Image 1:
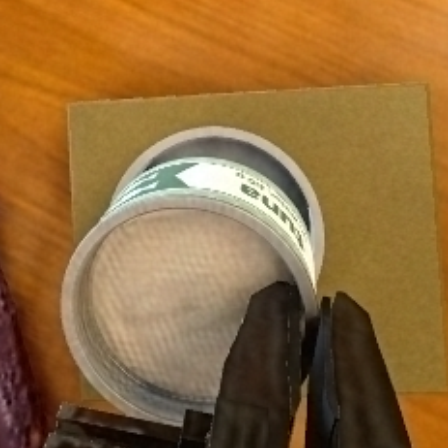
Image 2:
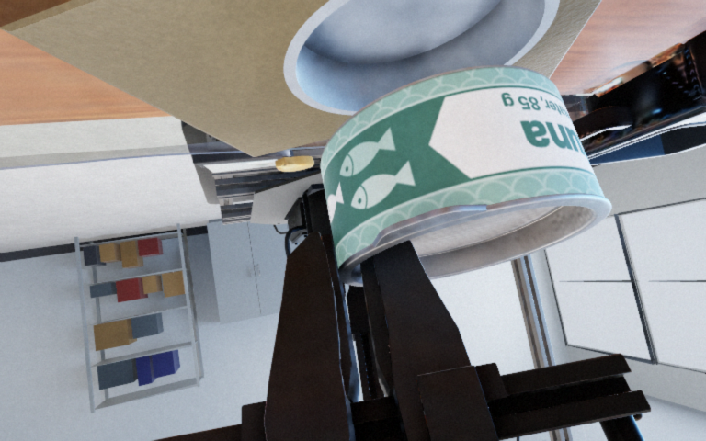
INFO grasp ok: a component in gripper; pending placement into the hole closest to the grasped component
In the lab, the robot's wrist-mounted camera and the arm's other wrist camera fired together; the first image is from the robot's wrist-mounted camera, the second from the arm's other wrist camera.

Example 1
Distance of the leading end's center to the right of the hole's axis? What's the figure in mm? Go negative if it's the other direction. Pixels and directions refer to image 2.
0
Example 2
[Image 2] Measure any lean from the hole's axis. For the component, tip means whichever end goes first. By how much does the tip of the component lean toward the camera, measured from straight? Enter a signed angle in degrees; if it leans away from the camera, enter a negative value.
-12°
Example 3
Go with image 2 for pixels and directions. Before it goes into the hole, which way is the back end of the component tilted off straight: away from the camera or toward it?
The back end is tilted 12° toward the camera.
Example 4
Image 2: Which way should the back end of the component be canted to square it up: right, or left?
It should be canted left.
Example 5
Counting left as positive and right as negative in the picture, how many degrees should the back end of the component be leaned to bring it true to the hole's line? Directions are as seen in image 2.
4°
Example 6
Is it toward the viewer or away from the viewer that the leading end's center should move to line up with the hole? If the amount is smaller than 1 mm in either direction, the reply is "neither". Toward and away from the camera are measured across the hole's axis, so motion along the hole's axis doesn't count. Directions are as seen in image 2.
neither
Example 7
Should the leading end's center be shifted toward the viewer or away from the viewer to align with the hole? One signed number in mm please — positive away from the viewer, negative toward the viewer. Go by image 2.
0
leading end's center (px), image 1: (205, 258)
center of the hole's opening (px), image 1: (213, 238)
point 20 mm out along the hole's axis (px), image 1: (208, 254)
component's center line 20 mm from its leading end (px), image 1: (194, 295)
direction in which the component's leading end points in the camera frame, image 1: [0.13, -0.18, 0.97]
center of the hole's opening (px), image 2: (413, 59)
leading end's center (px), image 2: (432, 145)
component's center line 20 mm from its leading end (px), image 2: (452, 211)
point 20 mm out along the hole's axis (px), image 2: (427, 125)
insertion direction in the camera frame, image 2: [-0.17, -0.98, 0.11]
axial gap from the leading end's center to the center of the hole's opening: 26 mm
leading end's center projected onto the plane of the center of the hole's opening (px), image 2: (415, 59)
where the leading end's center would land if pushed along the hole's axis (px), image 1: (212, 237)
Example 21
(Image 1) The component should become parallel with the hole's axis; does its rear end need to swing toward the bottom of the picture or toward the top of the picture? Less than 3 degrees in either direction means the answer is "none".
up
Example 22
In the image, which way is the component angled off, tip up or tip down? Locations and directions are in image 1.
Tip up
